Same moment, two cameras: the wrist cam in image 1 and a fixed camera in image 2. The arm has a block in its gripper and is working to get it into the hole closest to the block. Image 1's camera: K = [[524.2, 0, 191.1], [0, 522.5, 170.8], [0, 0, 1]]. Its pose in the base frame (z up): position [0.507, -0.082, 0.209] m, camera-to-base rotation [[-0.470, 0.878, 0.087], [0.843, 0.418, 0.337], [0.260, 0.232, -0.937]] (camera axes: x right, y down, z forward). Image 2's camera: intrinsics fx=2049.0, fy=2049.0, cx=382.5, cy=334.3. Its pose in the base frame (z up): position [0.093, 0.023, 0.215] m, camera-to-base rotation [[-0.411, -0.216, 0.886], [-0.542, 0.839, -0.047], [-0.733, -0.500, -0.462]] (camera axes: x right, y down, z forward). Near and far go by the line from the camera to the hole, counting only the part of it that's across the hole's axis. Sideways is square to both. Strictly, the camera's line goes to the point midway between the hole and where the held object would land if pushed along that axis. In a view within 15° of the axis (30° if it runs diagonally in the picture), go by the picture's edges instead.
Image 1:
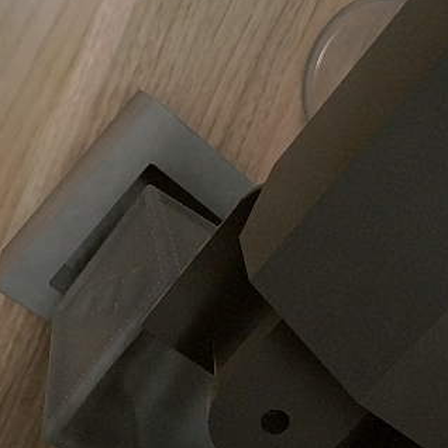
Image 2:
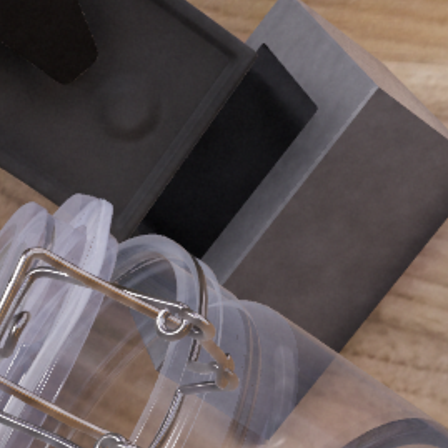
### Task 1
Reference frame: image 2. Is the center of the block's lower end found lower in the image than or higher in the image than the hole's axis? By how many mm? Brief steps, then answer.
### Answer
Leading end at (174, 135), hole at (219, 164)
Gap along the axis ≈ 13.4 mm
Pushed straight in, it lands at (217, 165)
Its miss has a component of 1.7 px toward the bottom of the picture
Scale that way ≈ 4.11 px/mm
Offset = 1.7 / 4.11 = 0.4 mm
So: 0.4 mm lower
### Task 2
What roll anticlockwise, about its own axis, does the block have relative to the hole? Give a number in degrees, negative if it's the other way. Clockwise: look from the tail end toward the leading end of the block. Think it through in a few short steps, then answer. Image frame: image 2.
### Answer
Across its leading end, its midline runs from (108, 227) to (240, 42)
Matched to the hole, that would run from (107, 225) to (242, 44)
So it's rolled about 6° anticlockwise
So: +6
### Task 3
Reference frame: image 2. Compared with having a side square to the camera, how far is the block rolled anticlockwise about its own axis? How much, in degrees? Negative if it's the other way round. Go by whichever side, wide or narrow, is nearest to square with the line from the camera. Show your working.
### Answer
Across its leading end, its midline runs from (108, 227) to (240, 42)
Square to the camera, that would run from (109, 228) to (239, 41)
So it's rolled about 2° clockwise
So: -2
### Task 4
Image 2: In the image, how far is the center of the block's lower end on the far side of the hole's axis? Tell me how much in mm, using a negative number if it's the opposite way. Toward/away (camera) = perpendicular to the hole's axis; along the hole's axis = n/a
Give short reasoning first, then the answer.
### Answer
Image 2: leading end at (174, 135), hole at (219, 164)
Image 1: leading end at (166, 284), hole at (158, 266)
Let g be the gap along the axis, d the offset away from image 2's camera, and s the offset downward in image 2
s ≈ 0.4 mm
In image 2 it looks 12.7 mm out along the axis: 0.93 g + 0.36 d = 12.7
In image 1 it looks -0.3 mm across the axis (right is positive): -0.84 d + 0.55 s = -0.3
Solving: g = 13.4 mm, d = 0.6 mm
So: +0.6
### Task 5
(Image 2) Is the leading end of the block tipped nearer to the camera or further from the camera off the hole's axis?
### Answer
nearer
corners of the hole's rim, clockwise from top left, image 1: (150, 161), (259, 250), (165, 361), (46, 284)
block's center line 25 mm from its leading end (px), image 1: (177, 330)
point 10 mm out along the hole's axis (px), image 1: (164, 278)
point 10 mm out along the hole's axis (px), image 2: (187, 142)
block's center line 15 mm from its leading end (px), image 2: (123, 99)
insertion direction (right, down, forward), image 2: [0.73, 0.50, 0.46]
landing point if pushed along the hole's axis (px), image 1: (158, 268)
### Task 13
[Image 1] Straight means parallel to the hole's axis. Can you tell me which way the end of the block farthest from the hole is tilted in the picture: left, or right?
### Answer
Left
